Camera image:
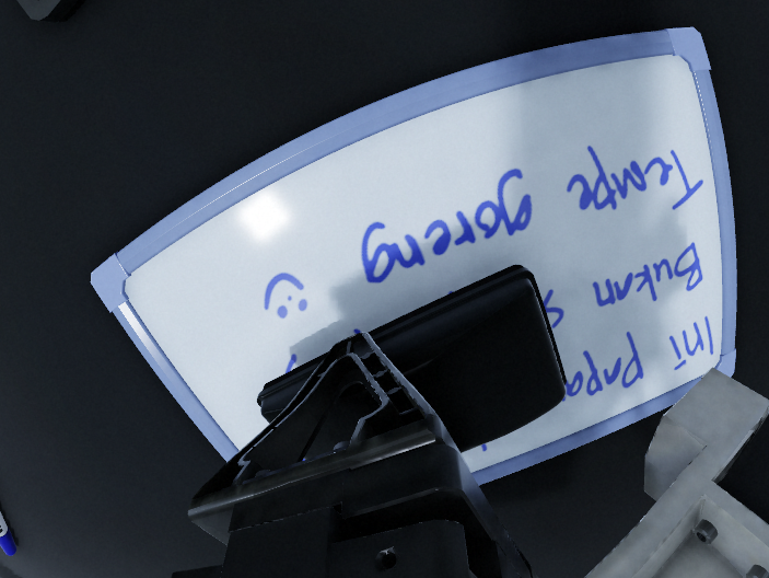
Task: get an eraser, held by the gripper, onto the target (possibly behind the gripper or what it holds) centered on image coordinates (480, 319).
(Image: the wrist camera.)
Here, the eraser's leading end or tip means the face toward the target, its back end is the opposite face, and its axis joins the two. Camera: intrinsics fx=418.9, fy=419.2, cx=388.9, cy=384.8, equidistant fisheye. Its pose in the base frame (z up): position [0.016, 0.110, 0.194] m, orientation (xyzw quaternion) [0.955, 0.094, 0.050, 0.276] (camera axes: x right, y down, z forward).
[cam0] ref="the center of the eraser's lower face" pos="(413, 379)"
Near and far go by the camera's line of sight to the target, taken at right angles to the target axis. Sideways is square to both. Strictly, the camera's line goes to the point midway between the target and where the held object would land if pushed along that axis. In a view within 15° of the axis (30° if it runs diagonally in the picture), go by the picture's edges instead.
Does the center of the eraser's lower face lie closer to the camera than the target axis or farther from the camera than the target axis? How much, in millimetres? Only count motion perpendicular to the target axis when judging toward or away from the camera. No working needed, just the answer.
1 mm farther
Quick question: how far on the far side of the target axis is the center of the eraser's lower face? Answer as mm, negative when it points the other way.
1
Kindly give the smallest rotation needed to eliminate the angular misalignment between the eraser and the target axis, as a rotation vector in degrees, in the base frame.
[-6, -1, 0]
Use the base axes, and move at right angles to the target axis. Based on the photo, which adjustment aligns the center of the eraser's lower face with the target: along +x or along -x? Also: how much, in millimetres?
28 mm +x
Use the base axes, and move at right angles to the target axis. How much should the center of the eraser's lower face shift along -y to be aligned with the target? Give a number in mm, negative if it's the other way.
-20
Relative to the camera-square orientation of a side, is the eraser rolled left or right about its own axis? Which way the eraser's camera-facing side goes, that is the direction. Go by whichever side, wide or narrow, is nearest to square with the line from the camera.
Left
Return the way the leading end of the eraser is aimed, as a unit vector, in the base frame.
[-0.02, 0.11, -0.99]
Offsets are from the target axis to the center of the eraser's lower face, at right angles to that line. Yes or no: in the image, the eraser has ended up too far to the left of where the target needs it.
Yes
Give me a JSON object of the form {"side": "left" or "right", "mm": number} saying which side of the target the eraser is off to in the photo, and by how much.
{"side": "left", "mm": 34}
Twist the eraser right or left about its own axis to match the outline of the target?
Right
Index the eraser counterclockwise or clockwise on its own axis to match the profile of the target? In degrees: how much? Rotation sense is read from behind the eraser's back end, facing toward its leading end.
5° clockwise
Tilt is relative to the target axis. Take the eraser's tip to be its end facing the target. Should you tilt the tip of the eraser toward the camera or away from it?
away
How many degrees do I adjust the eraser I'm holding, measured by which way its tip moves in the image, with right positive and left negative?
-2°
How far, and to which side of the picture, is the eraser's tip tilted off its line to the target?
2° to the right
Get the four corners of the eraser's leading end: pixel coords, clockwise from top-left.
(259, 386), (522, 260), (559, 372), (332, 465)
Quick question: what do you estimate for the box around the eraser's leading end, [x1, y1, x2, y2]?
[259, 260, 559, 465]
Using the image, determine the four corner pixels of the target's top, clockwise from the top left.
(115, 280), (689, 51), (722, 368), (304, 528)
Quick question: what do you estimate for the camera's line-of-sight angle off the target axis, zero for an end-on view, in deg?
28
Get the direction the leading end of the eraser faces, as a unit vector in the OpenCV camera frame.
[-0.04, -0.62, 0.78]
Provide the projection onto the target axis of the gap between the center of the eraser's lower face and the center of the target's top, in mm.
26
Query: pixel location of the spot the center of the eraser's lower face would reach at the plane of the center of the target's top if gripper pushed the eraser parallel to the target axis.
(407, 348)
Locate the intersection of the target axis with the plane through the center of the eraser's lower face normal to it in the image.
(496, 346)
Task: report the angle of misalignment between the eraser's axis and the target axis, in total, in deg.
6
